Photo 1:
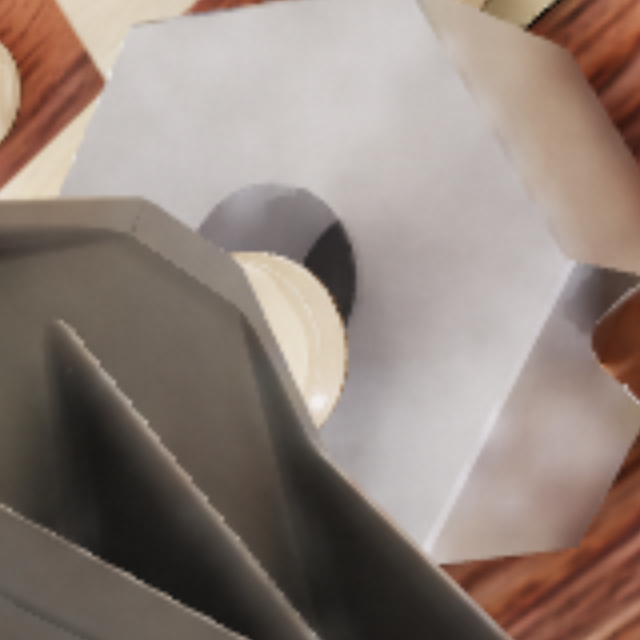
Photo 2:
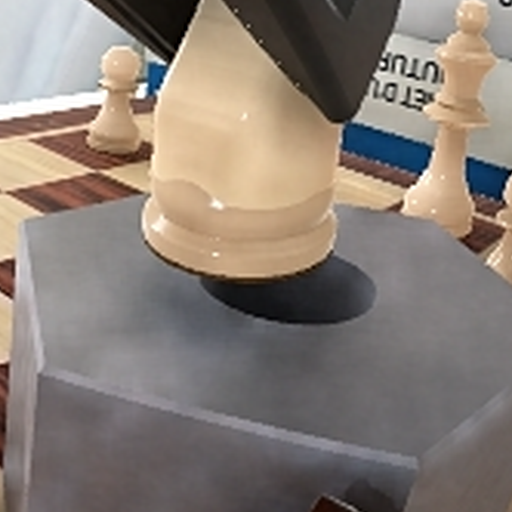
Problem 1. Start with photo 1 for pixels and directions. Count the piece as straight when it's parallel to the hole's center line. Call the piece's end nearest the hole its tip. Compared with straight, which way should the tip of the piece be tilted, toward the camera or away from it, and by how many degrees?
Toward the camera, 2°
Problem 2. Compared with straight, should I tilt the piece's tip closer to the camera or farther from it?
Closer to the camera.
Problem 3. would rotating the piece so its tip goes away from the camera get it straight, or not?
no
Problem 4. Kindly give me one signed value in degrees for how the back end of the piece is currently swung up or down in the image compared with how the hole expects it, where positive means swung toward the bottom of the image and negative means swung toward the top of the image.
+4°
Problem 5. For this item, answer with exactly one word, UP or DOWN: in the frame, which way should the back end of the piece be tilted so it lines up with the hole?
UP
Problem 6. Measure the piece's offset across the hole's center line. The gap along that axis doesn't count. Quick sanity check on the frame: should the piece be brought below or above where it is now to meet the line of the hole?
Above
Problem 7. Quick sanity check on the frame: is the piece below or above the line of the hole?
Below
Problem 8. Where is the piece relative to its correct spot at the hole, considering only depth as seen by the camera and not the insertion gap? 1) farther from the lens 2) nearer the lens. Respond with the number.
2
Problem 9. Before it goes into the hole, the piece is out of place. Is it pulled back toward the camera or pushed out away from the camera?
Pulled back
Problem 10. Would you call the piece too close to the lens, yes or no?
Yes
